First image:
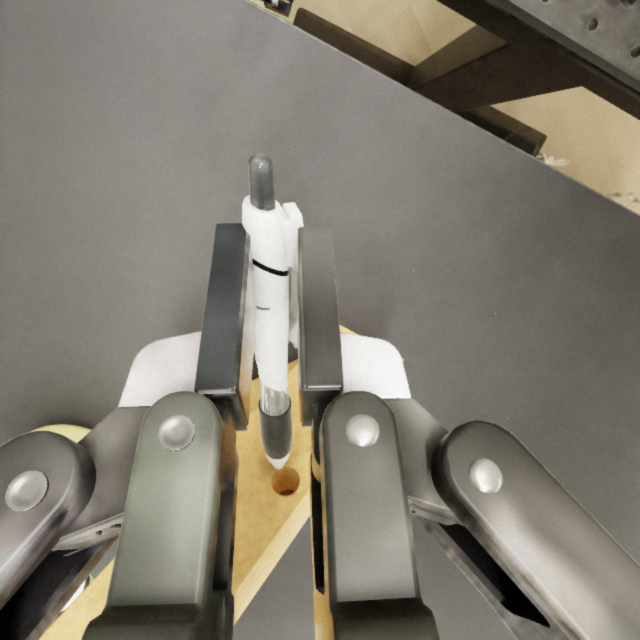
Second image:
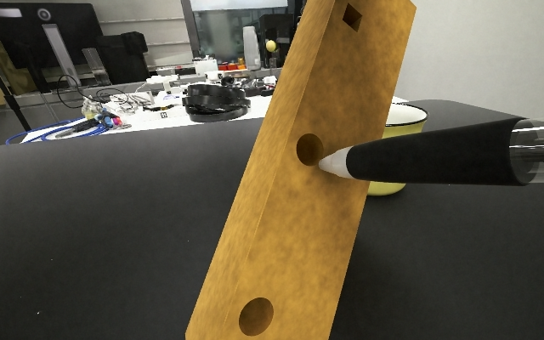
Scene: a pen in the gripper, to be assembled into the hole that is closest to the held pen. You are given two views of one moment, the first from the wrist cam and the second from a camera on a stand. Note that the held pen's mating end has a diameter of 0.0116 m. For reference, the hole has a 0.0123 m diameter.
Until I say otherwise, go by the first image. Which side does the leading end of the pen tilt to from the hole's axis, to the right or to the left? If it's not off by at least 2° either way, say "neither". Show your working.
Leading end at (278, 465)
50 mm back along its center line: (275, 407)
If it were straight, that would be at (271, 405)
The difference has a component of 3.9 px to the right
At about 2.93 px/mm, that's 3.9 / 2.93 = 1.3 mm
Its rear end leans asin(1.3 / 50) = 1° that way, so its leading end points to the left
Final answer: neither
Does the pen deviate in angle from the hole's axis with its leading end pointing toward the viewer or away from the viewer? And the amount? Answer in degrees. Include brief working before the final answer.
If it were straight, the pen would be seen about 23° from end-on
It's seen about 22° from end-on
Its rear end leans 23 - 22 = 1° toward the viewer, so its leading end points away from the viewer
Final answer: Away, 1°
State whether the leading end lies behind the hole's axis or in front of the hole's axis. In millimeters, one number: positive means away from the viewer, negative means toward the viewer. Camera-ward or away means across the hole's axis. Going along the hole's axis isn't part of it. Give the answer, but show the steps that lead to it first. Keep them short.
The first image: leading end at (278, 465), hole at (285, 480)
The second image: leading end at (322, 164), hole at (310, 149)
Let g be the gap along the axis, d the offset away from the first image's camera, and s the offset to the right in the first image
s ≈ -2.2 mm
In the first image it looks 6.8 mm out along the axis: 0.36 g + 0.93 d + 0.02 s = 6.8
In the second image it looks 3.7 mm out along the axis: 0.58 g + 0.21 d - 0.79 s = 3.7
Solving: g = 0.8 mm, d = 7.0 mm
Final answer: 7.0
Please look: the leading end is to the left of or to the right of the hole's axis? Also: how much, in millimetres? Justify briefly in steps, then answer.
Leading end at (278, 465), hole at (285, 480)
Gap along the axis ≈ 0.8 mm
Pushed straight in, it lands at (278, 465)
Its miss has a component of 5.1 px to the left
Scale that way ≈ 2.34 px/mm
Offset = 5.1 / 2.34 = 2.2 mm
Final answer: Left, 2.2 mm
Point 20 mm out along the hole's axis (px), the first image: (283, 461)
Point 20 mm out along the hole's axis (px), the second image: (349, 143)
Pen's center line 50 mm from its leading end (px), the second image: (498, 153)
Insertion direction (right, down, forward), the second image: [-0.42, 0.01, 0.91]
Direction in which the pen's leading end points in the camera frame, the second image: [-0.39, 0.02, 0.92]
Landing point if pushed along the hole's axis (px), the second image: (321, 164)
